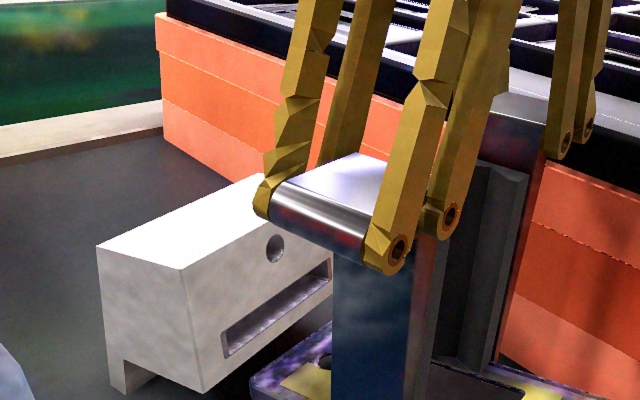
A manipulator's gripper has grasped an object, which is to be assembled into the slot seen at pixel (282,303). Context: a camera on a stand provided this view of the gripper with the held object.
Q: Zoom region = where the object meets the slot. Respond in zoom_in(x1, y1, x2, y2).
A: zoom_in(180, 160, 420, 400)
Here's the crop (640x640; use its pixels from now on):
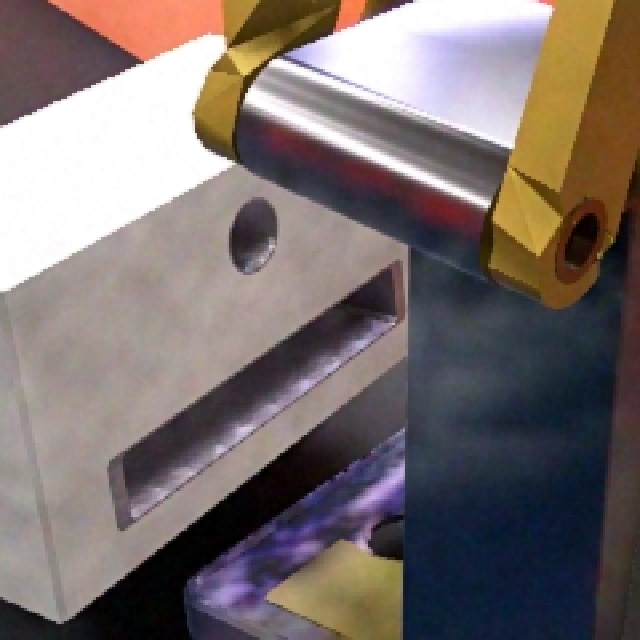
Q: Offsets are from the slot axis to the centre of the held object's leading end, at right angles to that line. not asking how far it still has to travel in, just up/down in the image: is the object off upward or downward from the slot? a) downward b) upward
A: a
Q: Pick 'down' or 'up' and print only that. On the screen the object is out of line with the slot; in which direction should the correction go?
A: up
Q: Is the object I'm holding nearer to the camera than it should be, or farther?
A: It's farther than it should be.
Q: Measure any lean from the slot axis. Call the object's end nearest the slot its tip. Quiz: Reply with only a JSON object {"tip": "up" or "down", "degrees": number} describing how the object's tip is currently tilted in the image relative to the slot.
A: {"tip": "up", "degrees": 2}
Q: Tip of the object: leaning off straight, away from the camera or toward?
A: Away
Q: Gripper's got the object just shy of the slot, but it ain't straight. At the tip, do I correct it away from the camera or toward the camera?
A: Toward
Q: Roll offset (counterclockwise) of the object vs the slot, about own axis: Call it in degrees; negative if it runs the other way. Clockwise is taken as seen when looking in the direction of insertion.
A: -1
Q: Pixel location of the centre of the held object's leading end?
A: [311, 511]
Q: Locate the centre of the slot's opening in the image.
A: [273, 382]
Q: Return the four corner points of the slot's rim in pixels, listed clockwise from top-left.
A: [120, 456], [391, 265], [397, 322], [131, 521]
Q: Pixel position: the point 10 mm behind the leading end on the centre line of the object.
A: [368, 533]
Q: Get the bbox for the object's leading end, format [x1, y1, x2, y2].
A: [174, 411, 427, 628]
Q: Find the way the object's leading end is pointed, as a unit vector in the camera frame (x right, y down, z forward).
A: [-0.76, -0.13, 0.64]
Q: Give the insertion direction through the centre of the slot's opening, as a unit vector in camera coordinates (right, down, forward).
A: [-0.81, -0.12, 0.58]
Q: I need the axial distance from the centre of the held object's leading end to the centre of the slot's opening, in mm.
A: 1.7
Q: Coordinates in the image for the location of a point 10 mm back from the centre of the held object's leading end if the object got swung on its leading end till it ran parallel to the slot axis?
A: [372, 532]
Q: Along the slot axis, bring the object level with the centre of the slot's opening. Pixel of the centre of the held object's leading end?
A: [301, 508]
